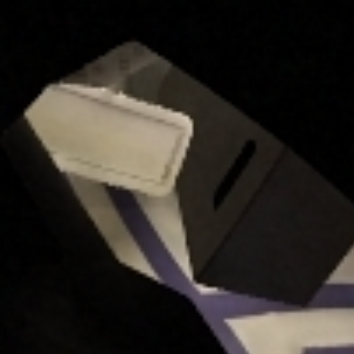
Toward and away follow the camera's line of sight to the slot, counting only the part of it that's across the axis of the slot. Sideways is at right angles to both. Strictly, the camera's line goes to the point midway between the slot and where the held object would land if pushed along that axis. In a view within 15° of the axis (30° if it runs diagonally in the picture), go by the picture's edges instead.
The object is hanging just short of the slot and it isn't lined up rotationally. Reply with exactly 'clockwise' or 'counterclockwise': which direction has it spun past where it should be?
counterclockwise

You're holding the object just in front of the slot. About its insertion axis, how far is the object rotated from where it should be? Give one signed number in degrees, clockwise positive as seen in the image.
-28°

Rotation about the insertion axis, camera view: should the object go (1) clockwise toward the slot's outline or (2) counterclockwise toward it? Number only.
1

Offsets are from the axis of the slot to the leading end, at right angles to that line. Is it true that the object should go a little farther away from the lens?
Yes

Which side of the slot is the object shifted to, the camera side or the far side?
The camera side, 7.2 mm.
